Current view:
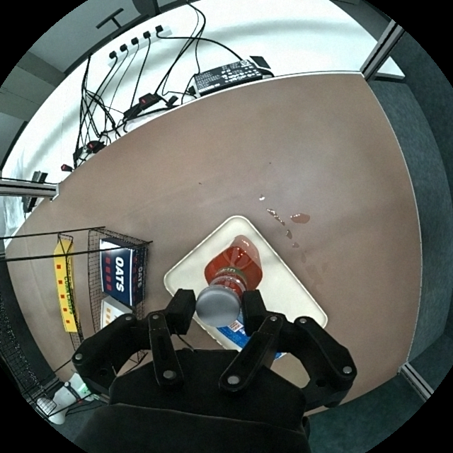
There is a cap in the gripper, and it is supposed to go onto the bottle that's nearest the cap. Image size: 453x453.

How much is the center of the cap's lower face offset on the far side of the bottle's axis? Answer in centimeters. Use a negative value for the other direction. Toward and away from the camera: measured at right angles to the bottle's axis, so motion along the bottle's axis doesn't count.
-0.09
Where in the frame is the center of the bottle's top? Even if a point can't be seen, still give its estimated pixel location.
x=224, y=299
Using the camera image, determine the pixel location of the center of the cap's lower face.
x=218, y=304
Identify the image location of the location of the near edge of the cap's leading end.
x=225, y=285
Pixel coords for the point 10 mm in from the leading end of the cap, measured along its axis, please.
x=217, y=309
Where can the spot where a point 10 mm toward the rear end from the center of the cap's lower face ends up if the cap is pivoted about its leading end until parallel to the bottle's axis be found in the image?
x=216, y=309
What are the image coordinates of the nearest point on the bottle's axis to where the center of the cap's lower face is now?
x=222, y=306
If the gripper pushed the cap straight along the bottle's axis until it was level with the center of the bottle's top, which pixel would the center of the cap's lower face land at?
x=221, y=297
